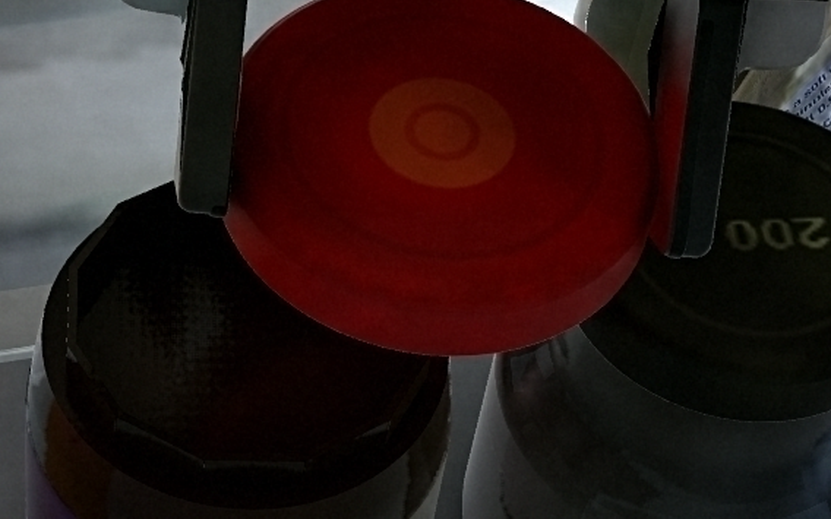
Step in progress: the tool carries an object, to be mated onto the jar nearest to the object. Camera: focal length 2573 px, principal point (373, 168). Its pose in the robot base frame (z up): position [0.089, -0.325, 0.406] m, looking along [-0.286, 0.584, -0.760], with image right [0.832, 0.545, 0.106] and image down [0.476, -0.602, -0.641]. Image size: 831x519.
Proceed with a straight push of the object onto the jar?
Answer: Not yet. Shift the object 24.3 mm left and 3.7 mm towards the camera. Then guide it straight on.
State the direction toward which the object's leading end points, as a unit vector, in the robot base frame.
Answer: [0.01, -0.01, -1.00]
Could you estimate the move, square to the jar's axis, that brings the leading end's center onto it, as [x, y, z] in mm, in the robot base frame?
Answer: [-20.0, -14.3, 0.0]
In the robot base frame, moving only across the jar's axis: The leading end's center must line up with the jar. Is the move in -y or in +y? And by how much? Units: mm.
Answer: -y, 14.3 mm
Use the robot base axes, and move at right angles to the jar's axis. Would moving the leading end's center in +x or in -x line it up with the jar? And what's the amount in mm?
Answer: -x, 20.0 mm
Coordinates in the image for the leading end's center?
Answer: (433, 181)
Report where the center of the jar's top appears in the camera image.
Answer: (249, 309)
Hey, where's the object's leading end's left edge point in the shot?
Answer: (215, 148)
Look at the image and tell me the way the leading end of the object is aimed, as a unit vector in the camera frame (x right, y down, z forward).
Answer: [-0.10, 0.65, 0.75]
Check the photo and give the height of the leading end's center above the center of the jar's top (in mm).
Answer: 32.4 mm
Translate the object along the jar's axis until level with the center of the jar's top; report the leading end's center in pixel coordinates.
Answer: (407, 314)
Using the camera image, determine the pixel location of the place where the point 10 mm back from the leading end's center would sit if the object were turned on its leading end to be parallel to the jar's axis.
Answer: (441, 137)
